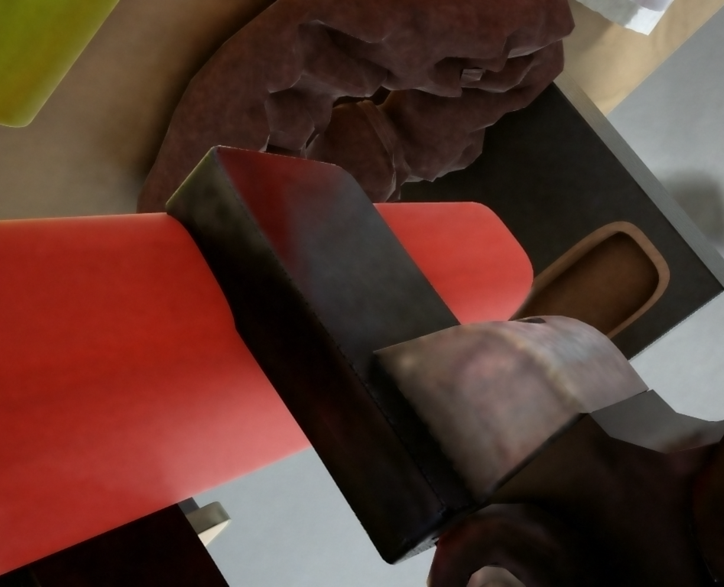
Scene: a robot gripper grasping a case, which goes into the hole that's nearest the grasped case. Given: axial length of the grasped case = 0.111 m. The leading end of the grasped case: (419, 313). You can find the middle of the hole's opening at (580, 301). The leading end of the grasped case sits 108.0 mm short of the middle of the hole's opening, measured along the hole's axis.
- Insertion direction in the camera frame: [0.48, -0.08, 0.87]
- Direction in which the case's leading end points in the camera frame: [0.49, -0.09, 0.87]
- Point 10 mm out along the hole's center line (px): (569, 304)
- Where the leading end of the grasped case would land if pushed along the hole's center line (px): (597, 273)
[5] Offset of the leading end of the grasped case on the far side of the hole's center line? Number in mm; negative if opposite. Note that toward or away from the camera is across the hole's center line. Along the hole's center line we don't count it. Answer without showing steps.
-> -7
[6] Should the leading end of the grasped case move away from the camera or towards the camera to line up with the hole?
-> Away
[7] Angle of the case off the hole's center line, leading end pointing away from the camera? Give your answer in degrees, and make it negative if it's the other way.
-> -1
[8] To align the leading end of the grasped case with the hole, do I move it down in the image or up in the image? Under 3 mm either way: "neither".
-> Down
